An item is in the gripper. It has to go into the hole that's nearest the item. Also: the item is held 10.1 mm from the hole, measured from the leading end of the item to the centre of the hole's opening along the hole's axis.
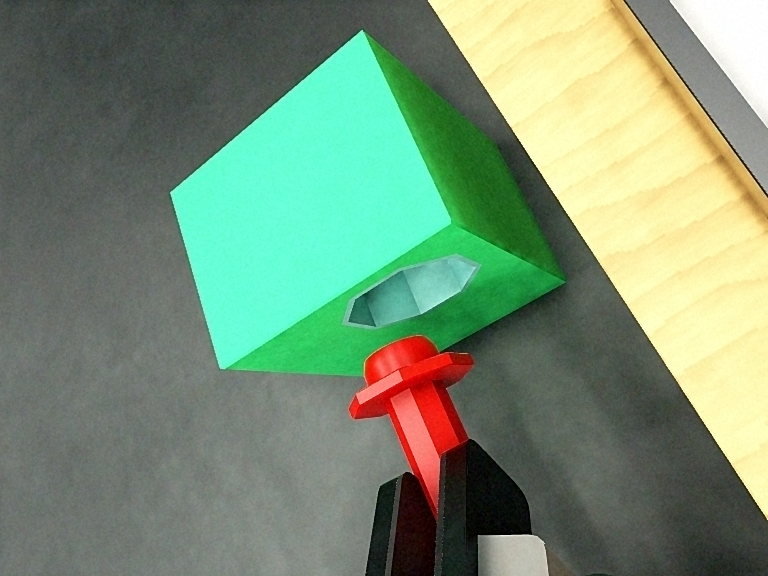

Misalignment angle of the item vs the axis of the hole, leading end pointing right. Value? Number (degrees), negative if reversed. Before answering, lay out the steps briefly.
Leading end at (395, 350)
20 mm back along its center line: (430, 431)
If it were straight, that would be at (427, 432)
The difference has a component of 2.7 px right
At about 4.54 px/mm, that's 2.7 / 4.54 = 0.6 mm
Its tail end leans asin(0.6 / 20) = 2° that way, so its leading end points left
Final answer: -2
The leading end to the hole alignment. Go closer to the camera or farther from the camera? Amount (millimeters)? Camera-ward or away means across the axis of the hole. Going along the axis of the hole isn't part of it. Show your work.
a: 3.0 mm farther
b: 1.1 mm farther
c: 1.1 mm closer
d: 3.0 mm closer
Leading end at (395, 350), hole at (411, 294)
Gap along the axis ≈ 10.1 mm
Pushed straight in, it lands at (380, 312)
Its miss has a component of 4.4 px farther from the camera
Scale that way ≈ 1.45 px/mm
Offset = 4.4 / 1.45 = 3.0 mm
Final answer: d
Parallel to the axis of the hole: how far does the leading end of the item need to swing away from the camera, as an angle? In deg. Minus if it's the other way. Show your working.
If it were straight, the item would be seen about 74° from end-on
It's seen about 75° from end-on
Its tail end leans 75 - 74 = 1° farther from the camera, so its leading end points closer to the camera
Final answer: 1
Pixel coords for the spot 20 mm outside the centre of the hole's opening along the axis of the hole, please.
(444, 373)
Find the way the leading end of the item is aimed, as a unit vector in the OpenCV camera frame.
[-0.38, -0.86, 0.34]
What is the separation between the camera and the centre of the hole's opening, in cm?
15.2 cm
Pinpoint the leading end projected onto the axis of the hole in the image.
(427, 333)
